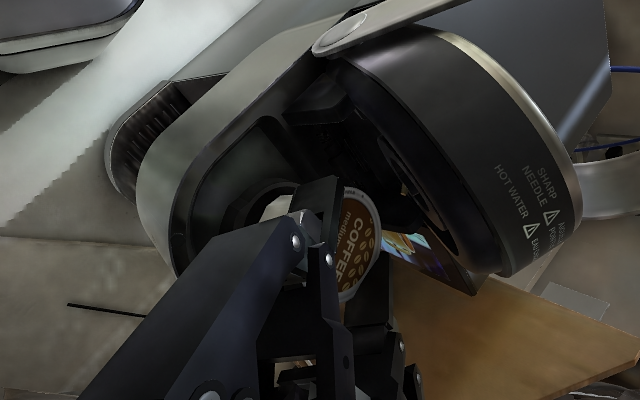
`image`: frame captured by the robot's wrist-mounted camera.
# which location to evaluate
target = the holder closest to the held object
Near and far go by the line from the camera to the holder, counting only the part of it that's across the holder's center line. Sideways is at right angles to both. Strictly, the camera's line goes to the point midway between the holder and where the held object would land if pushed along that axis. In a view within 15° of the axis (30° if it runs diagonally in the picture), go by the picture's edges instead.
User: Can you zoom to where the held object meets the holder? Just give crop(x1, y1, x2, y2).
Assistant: crop(200, 160, 360, 320)
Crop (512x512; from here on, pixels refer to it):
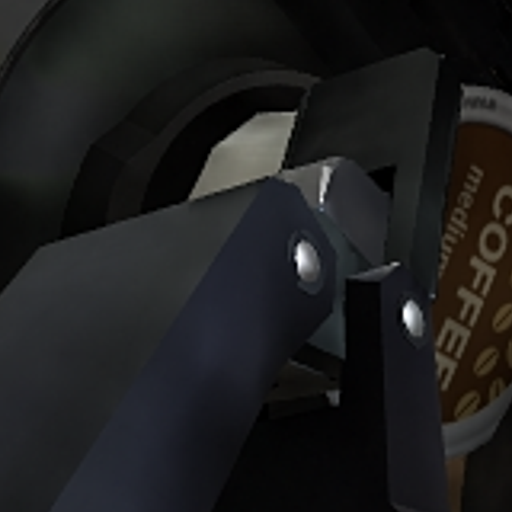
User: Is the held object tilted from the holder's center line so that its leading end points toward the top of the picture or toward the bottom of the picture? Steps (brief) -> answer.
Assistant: Leading end at [276, 221]
30 mm back along its center line: [393, 254]
If it were straight, that would be at [376, 278]
The difference has a component of 29.5 px toward the top of the picture
At about 6.87 px/mm, that's 29.5 / 6.87 = 4.3 mm
Its back end leans asin(4.3 / 30) = 8° that way, so its leading end points toward the bottom of the picture
Answer: down
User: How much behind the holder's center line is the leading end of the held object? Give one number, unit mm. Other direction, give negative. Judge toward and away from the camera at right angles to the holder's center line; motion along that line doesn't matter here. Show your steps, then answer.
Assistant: Leading end at [276, 221], holder at [264, 217]
Gap along the axis ≈ 4.1 mm
Pushed straight in, it lands at [265, 214]
Its miss has a component of 1.3 px toward the viewer
Scale that way ≈ 4.95 px/mm
Offset = 1.3 / 4.95 = 0.3 mm
Answer: -0.3
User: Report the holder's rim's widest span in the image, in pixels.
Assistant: 271
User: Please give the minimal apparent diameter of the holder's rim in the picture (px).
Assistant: 226
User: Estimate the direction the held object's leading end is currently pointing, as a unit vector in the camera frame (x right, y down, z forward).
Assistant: [-0.64, -0.10, 0.76]
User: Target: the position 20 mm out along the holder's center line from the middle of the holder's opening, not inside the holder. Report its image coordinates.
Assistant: [326, 253]
